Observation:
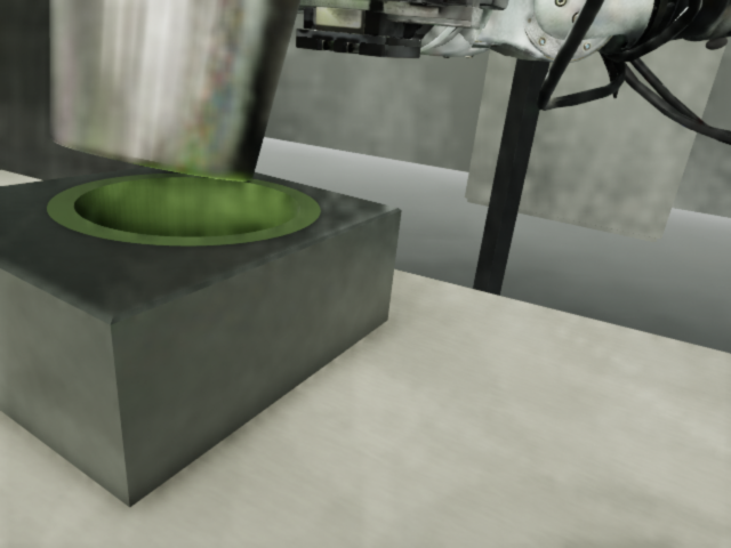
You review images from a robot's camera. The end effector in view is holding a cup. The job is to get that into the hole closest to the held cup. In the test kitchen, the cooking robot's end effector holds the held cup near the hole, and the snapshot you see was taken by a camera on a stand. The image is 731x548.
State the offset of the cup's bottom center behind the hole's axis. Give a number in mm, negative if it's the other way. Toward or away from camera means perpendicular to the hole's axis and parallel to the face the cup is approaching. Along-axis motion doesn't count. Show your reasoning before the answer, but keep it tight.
Bottom at (158, 161), hole at (193, 201)
Gap along the axis ≈ 7.4 mm
Pushed straight in, it lands at (160, 192)
Its miss has a component of 9.7 px away from the viewer
Scale that way ≈ 1.11 px/mm
Offset = 9.7 / 1.11 = 8.7 mm
So: 8.7
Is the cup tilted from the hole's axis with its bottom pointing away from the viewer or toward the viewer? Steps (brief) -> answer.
If it were straight, the cup would be seen about 78° from end-on
It's seen about 86° from end-on
Its top leans 86 - 78 = 8° away from the viewer, so its bottom points toward the viewer
So: toward
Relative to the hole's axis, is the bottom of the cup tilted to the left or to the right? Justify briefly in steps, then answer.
Bottom at (158, 161)
30 mm back along its center line: (176, 29)
If it were straight, that would be at (150, 22)
The difference has a component of 26.3 px to the right
At about 4.87 px/mm, that's 26.3 / 4.87 = 5.4 mm
Its top leans asin(5.4 / 30) = 10° that way, so its bottom points to the left
So: left
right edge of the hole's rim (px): (297, 202)
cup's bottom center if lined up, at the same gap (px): (192, 170)
